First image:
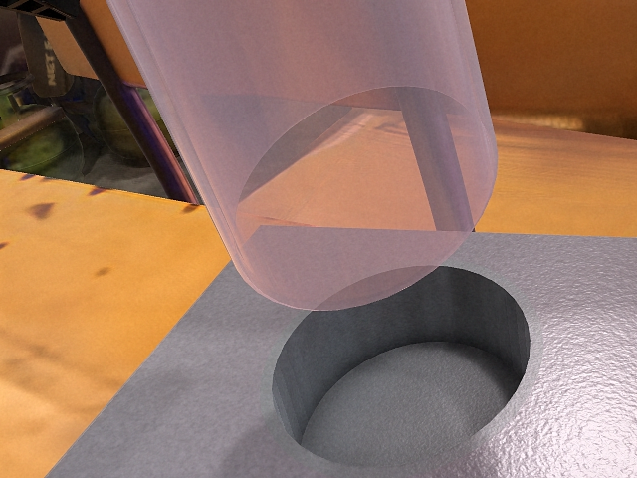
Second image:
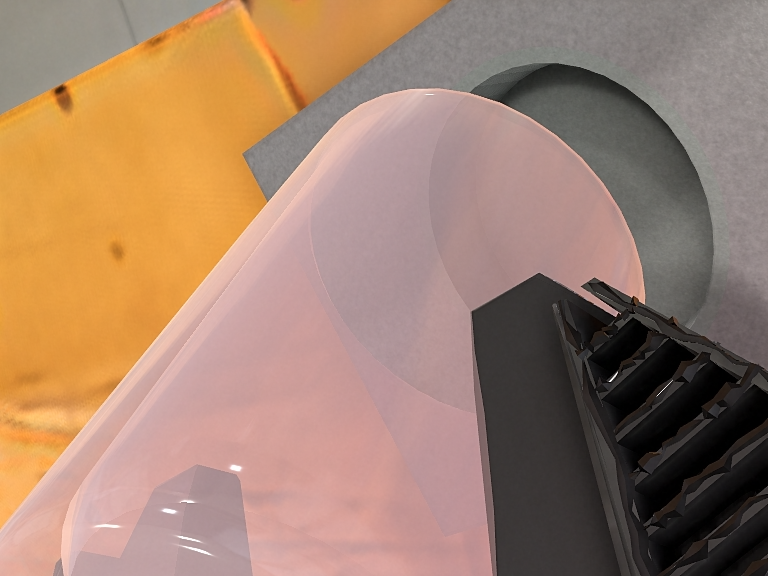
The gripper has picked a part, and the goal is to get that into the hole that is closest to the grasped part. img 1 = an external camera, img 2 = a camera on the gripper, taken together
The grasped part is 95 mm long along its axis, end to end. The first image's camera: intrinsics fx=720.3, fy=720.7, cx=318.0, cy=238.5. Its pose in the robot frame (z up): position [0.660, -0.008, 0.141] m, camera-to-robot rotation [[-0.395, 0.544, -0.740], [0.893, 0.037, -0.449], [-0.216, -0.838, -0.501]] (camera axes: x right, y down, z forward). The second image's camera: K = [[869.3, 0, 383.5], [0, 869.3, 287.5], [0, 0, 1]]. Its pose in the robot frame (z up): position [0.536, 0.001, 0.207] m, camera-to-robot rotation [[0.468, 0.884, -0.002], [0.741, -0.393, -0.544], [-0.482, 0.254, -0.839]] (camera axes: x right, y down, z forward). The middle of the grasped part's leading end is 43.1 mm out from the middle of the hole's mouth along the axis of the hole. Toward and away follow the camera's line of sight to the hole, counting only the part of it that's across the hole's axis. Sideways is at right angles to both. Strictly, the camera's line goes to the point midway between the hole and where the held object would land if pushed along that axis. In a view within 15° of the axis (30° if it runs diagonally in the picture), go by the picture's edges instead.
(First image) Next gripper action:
Tilt the part's tail end 4 deg right and 16 deg to the far side, pivoting on its leading end. Shift the part 3 mm to the near side. Then push it straight in.
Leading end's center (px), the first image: (359, 185)
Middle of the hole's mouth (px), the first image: (398, 350)
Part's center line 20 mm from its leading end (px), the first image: (334, 111)
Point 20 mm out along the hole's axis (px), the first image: (384, 281)
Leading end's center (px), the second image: (465, 268)
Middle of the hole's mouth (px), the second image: (560, 225)
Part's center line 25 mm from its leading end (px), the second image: (430, 344)
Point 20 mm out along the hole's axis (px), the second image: (528, 245)
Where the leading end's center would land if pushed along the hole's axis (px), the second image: (547, 221)
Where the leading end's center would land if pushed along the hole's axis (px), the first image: (393, 343)
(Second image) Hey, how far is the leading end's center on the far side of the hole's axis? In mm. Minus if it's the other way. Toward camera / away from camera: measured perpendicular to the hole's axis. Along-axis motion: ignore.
+2
